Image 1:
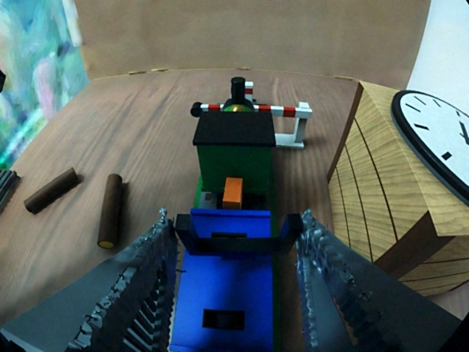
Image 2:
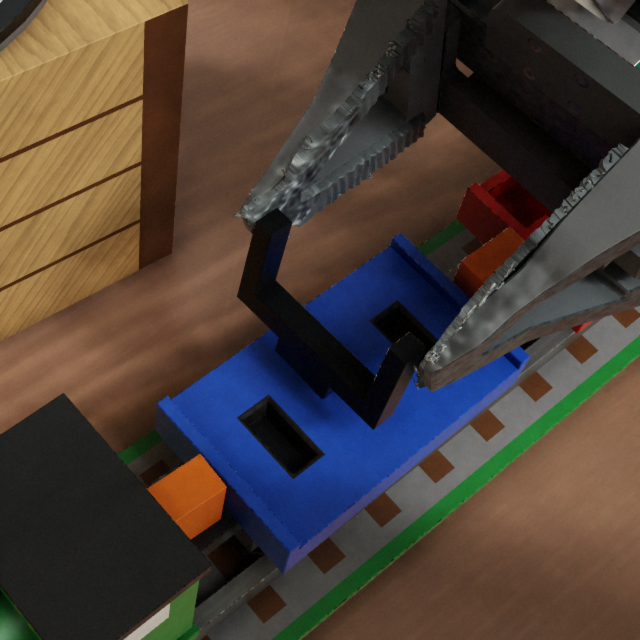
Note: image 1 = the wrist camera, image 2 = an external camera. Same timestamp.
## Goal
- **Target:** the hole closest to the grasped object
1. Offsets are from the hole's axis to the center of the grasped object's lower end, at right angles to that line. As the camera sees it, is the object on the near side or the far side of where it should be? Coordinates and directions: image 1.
the near side
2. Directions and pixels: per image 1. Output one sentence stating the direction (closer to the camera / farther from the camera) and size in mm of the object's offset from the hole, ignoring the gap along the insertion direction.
The object is 15.1 mm closer to the camera.
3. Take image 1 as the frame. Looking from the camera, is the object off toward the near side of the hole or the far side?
Near side
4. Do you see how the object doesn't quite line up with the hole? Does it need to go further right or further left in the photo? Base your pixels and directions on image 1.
It needs to go further left.
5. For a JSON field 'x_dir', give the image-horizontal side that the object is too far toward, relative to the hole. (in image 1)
right
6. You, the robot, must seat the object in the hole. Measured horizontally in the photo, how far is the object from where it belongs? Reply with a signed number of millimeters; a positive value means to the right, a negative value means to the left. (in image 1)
+6.1 mm
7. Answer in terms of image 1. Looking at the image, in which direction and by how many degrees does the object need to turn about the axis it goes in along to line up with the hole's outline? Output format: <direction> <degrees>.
clockwise 2
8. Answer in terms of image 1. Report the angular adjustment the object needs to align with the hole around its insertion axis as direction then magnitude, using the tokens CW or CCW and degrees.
CW 2
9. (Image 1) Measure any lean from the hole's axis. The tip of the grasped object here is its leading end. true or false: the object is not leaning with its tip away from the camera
false
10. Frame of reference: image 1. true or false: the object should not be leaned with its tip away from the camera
true
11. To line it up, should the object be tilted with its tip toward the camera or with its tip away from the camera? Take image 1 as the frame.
Tilt it 4° with its tip toward the camera.
